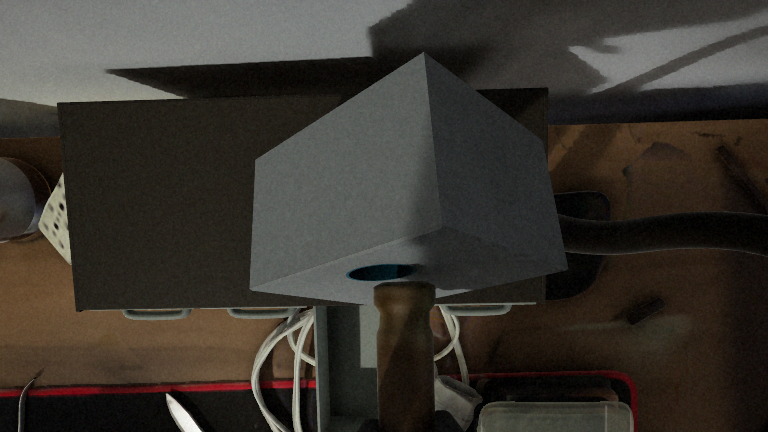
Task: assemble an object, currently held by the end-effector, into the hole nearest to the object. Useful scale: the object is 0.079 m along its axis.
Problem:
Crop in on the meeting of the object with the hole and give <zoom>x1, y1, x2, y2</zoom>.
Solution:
<zoom>290, 142, 580, 432</zoom>
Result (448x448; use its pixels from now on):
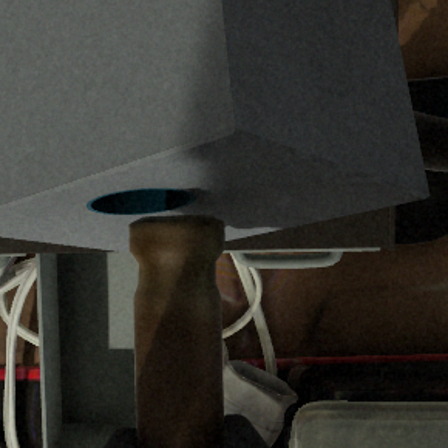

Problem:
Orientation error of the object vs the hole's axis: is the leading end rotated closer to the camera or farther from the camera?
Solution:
closer

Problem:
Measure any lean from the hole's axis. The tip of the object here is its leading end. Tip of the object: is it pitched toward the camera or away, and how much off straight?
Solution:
Toward, 10.8°

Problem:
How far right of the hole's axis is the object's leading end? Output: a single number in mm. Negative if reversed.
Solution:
5.3
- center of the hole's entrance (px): (141, 202)
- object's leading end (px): (176, 215)
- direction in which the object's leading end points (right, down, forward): [-0.05, -0.98, 0.17]
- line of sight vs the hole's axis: 76.4°
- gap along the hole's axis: 2.9 mm
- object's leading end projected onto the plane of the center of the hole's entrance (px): (174, 196)
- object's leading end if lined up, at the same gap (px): (142, 220)
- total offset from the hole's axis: 5.8 mm
